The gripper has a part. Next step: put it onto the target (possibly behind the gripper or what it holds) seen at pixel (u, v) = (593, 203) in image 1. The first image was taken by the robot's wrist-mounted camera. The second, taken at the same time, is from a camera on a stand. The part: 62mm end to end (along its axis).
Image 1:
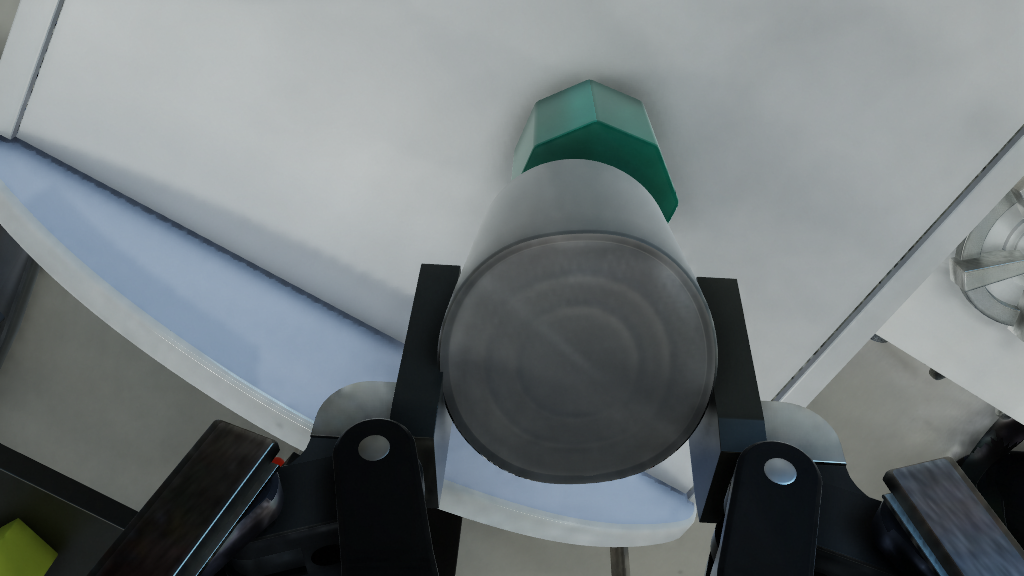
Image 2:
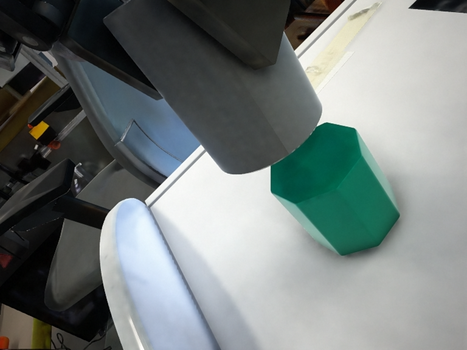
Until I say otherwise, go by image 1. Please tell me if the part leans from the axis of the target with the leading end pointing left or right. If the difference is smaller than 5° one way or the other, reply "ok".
ok
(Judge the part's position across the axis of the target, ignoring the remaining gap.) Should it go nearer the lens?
Yes
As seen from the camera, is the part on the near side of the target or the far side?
far
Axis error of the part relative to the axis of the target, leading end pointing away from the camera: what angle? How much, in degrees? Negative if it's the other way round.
9
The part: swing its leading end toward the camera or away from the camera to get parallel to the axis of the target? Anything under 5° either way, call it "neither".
Toward
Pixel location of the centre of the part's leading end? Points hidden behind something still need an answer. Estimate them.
(573, 254)
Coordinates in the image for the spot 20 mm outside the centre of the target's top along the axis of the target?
(598, 236)
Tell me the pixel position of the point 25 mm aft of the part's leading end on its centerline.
(574, 290)
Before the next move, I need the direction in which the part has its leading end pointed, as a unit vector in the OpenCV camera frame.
[0.06, -0.32, 0.95]
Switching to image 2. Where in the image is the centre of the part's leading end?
(268, 134)
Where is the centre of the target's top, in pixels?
(311, 160)
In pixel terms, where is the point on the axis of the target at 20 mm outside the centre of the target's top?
(285, 125)
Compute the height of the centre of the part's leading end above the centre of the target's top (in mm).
20.6 mm
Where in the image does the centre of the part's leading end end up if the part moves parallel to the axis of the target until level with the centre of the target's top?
(296, 169)
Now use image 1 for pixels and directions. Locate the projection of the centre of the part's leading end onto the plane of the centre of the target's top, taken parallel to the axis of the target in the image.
(570, 218)
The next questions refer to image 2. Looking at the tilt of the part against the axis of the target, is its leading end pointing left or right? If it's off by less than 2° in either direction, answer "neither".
Left
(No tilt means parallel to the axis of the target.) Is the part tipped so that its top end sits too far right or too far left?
right
